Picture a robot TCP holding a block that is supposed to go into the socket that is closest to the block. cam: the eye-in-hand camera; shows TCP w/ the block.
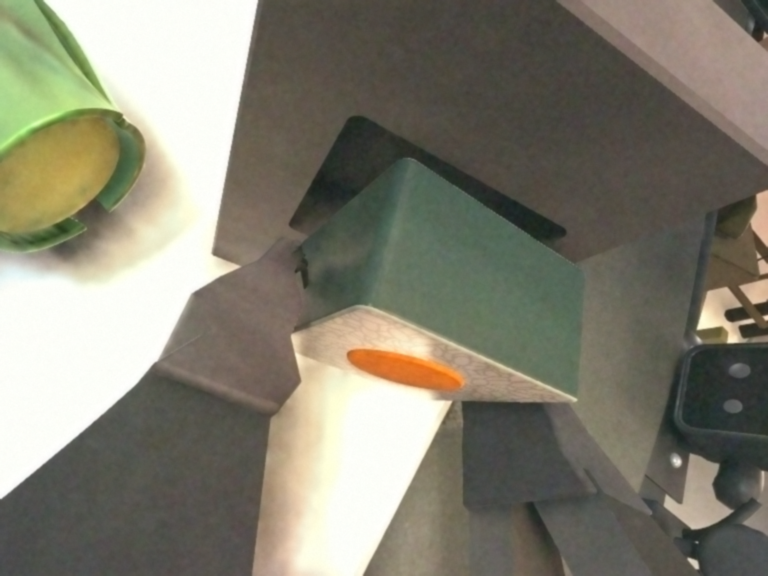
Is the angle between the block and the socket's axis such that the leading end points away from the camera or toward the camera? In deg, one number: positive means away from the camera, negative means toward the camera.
0
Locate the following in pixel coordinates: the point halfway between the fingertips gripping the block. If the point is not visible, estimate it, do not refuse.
(402, 313)
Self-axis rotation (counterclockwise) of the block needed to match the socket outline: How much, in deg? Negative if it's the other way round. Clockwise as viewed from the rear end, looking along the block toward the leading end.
6
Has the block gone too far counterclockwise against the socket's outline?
No
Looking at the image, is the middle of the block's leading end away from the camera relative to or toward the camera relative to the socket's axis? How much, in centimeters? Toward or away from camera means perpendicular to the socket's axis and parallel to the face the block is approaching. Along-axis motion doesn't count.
toward, 0.04 cm
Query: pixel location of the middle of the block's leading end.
(432, 251)
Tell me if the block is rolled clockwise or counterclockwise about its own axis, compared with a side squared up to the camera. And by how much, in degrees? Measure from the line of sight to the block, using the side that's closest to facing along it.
clockwise, 32 degrees
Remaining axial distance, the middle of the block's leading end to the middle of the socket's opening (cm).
0.37 cm
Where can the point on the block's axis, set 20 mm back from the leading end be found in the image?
(407, 360)
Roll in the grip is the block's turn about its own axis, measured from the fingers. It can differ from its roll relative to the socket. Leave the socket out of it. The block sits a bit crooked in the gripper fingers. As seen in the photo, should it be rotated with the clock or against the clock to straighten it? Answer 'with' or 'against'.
with
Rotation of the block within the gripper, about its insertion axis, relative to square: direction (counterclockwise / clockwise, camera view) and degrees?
counterclockwise, 3°
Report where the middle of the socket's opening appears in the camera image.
(410, 229)
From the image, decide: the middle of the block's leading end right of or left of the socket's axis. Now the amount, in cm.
right, 0.48 cm
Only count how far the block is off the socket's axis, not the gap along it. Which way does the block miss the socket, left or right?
right
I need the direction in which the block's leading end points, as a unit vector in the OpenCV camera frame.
[0.24, -0.89, 0.38]
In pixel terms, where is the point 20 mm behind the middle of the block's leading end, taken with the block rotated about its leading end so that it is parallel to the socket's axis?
(407, 360)
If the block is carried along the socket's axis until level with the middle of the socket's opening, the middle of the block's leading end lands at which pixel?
(436, 234)
